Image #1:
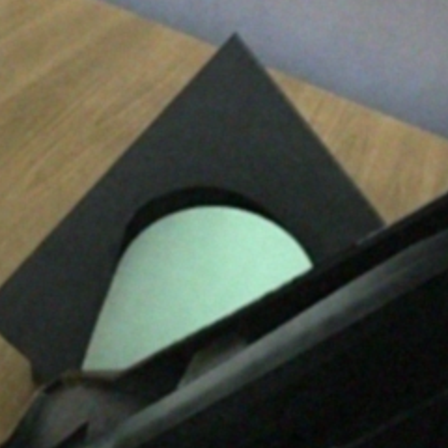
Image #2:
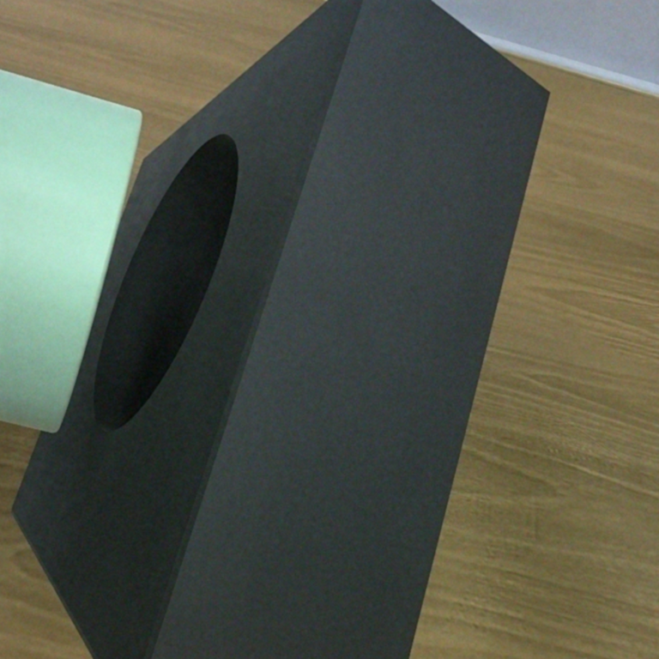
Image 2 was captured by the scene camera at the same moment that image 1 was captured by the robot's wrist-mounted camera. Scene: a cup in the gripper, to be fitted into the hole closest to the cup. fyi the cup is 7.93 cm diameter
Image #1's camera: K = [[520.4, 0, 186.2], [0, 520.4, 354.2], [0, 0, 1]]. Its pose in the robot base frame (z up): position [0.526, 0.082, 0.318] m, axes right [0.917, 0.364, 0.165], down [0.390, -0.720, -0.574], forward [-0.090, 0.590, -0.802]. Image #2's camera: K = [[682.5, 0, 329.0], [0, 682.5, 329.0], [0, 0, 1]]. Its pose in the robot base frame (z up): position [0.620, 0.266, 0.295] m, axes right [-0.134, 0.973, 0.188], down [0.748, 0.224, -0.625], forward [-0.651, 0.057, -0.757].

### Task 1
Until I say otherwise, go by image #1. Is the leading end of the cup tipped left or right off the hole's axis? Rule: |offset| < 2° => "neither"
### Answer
neither
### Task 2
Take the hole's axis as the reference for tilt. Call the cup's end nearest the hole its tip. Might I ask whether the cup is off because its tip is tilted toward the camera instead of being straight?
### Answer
Yes
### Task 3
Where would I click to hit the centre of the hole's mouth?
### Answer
(200, 288)
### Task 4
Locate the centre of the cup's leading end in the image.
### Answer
(213, 304)
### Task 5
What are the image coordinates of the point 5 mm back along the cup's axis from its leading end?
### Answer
(212, 311)
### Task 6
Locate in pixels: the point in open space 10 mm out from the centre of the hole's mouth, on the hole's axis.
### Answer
(198, 297)
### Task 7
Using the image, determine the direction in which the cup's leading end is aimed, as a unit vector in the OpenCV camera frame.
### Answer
[0.14, -0.61, 0.78]
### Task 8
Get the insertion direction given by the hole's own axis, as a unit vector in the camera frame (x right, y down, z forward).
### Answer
[0.11, -0.46, 0.88]
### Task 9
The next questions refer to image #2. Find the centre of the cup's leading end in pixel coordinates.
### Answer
(98, 271)
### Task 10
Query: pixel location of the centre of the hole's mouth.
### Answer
(158, 278)
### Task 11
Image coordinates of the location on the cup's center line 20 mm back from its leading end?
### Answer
(9, 247)
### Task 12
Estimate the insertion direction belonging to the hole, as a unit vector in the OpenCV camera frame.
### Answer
[0.81, 0.34, 0.47]
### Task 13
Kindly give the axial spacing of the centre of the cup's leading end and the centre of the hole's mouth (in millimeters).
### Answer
15 mm
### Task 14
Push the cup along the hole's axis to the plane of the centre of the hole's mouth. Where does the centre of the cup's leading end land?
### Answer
(157, 294)
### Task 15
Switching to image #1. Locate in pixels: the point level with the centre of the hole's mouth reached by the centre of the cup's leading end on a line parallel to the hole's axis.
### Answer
(216, 290)
